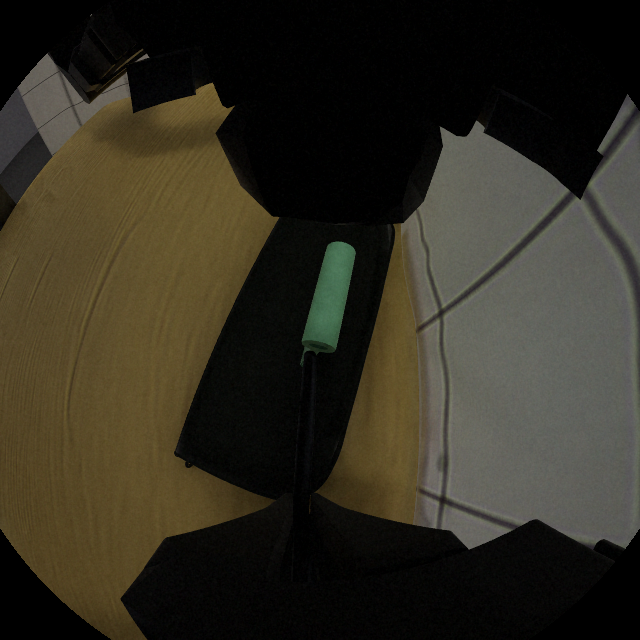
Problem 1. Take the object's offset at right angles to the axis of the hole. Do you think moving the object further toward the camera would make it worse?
Yes
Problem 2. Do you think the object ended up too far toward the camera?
Yes
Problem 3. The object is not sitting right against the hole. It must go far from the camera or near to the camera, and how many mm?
Far from the camera, by 2.2 mm.
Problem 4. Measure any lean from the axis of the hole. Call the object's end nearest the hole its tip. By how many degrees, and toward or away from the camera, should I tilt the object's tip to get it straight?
16 degrees, away from the camera.
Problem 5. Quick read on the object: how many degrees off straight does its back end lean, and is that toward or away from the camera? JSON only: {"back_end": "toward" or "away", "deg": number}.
{"back_end": "away", "deg": 16}
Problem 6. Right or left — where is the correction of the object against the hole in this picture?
Right
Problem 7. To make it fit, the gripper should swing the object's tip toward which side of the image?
Right
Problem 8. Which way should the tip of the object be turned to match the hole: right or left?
Right
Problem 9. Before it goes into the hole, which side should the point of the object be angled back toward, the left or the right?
It should be angled back toward the right.
